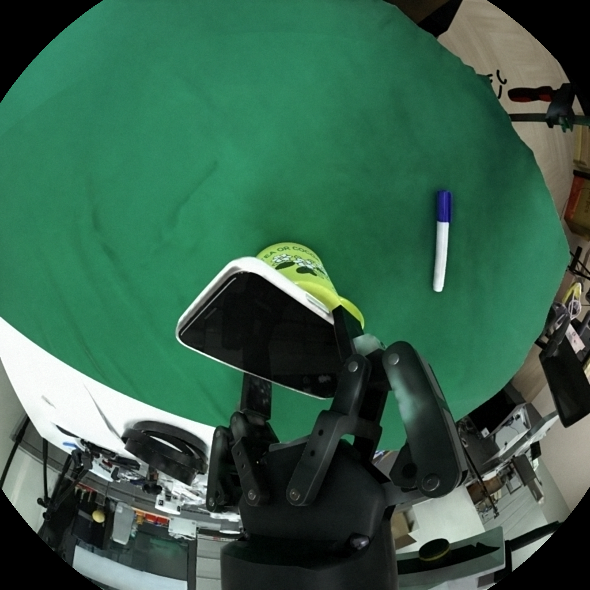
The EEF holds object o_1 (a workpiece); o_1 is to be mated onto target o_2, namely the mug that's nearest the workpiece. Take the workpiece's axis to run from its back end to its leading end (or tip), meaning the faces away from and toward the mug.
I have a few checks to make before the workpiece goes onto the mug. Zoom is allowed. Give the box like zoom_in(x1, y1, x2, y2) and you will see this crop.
zoom_in(120, 150, 410, 440)
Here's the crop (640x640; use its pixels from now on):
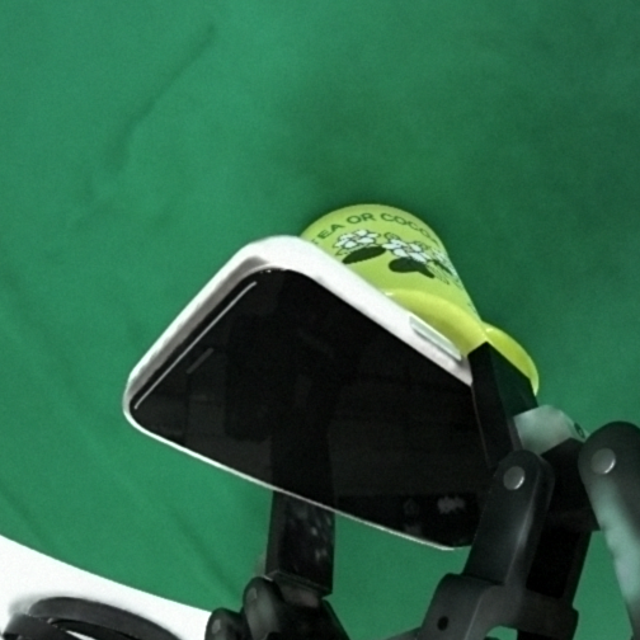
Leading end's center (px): [375, 419]
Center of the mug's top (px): [385, 399]
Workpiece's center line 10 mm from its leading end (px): [377, 448]
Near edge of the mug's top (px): [371, 292]
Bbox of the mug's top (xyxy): [267, 292, 500, 482]
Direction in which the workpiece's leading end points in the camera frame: [-0.08, -0.68, 0.72]
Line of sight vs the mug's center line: 37°
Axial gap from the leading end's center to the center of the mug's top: 28.2 mm
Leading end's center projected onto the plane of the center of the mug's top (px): [368, 367]
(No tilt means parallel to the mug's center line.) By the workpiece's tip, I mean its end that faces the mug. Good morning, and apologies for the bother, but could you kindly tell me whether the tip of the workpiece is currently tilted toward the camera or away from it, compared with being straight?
Toward
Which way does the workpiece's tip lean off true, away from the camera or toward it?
Toward
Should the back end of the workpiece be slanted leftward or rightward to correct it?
It should be slanted rightward.
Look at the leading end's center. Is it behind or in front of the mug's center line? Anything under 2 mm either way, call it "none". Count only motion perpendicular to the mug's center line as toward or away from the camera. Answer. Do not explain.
In front
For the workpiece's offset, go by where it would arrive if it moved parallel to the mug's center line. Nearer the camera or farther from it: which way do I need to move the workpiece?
Farther from it.
